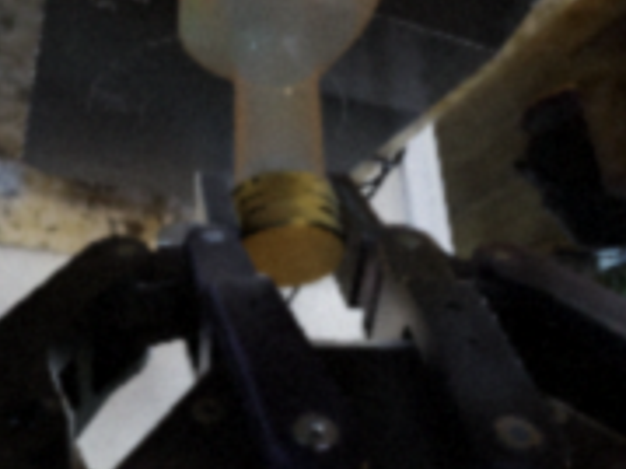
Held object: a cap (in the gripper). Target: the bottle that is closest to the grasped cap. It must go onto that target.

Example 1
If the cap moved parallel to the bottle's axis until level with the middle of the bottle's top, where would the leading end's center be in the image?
[278, 186]
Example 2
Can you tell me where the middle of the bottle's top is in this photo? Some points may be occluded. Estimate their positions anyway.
[279, 189]
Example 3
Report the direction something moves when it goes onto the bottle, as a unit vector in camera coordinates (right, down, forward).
[0.04, -0.90, 0.43]
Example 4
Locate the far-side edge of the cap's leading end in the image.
[280, 240]
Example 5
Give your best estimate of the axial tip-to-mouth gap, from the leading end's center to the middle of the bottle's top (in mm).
6.4 mm
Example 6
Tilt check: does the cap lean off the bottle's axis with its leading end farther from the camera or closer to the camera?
Farther
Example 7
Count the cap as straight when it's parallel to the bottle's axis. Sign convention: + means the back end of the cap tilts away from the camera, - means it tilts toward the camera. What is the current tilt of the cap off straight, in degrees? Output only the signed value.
-12.2
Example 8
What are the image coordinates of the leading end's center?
[278, 208]
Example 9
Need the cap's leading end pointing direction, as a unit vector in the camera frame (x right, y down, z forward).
[-0.03, -0.78, 0.62]
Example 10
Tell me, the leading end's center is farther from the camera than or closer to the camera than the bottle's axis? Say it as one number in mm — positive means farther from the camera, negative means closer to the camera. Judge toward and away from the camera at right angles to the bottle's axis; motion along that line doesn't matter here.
-1.8
